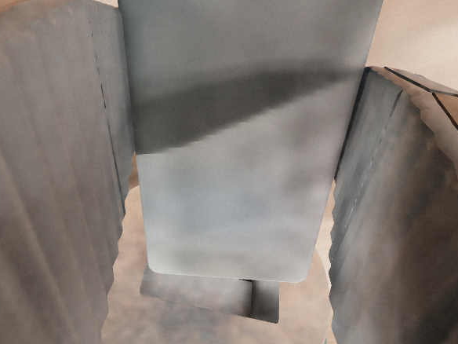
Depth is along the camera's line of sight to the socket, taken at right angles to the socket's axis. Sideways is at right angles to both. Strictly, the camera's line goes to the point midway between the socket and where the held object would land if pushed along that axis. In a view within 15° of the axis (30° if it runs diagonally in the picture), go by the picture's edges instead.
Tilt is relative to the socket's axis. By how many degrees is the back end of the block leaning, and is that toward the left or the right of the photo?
17.0°, toward the left.
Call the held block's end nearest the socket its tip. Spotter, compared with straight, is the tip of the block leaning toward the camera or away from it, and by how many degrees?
Toward the camera, 5.1°
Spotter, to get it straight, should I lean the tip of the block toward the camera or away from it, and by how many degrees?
Away from the camera, 5.1°
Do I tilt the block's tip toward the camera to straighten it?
No.
